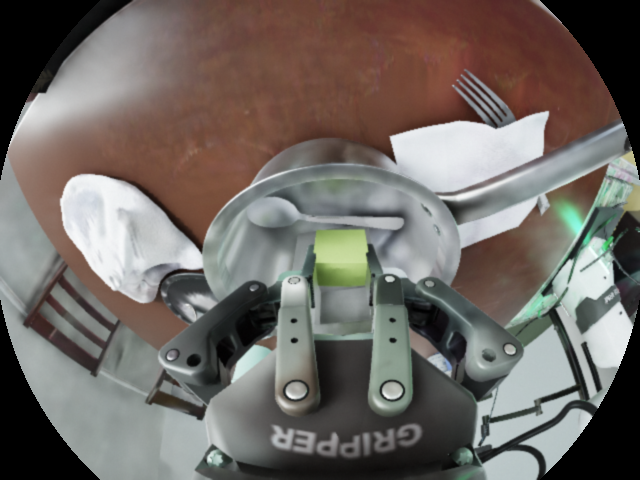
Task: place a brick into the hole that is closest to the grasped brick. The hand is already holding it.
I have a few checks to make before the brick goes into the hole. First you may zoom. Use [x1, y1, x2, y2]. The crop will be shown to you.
[290, 210, 430, 350]
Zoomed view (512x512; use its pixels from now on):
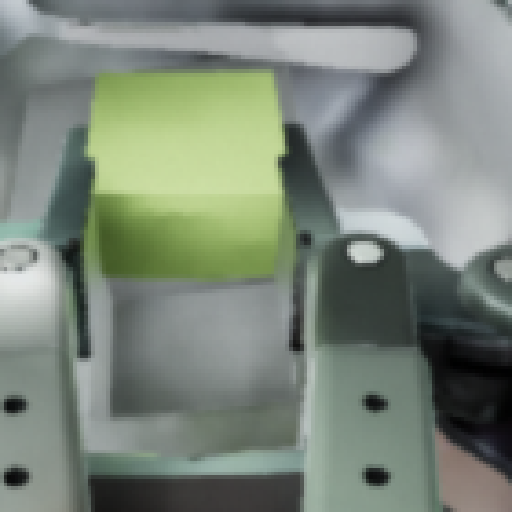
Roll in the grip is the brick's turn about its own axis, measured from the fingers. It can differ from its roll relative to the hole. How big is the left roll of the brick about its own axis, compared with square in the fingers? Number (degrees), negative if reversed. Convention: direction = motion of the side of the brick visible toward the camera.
0
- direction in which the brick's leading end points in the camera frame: [0.05, 0.80, 0.60]
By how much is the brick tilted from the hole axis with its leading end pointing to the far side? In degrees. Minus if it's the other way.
-3
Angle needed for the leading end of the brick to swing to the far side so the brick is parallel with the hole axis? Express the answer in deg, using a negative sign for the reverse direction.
3
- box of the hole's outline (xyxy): [89, 237, 298, 420]
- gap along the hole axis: 4.6 mm
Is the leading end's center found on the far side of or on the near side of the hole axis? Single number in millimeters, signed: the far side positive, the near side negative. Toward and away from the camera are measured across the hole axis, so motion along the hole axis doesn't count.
18.1
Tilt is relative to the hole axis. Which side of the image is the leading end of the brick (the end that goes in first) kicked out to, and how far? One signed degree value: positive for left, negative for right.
10°
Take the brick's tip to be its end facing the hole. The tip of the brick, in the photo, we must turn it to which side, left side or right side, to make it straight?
right
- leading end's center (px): (185, 227)
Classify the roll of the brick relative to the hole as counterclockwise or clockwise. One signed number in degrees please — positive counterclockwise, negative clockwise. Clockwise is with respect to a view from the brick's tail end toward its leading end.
-1
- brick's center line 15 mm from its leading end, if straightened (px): (172, 171)
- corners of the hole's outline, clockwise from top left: (97, 259), (277, 237), (298, 399), (89, 420)
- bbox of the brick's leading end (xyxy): [105, 176, 265, 284]
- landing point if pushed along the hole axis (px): (189, 243)
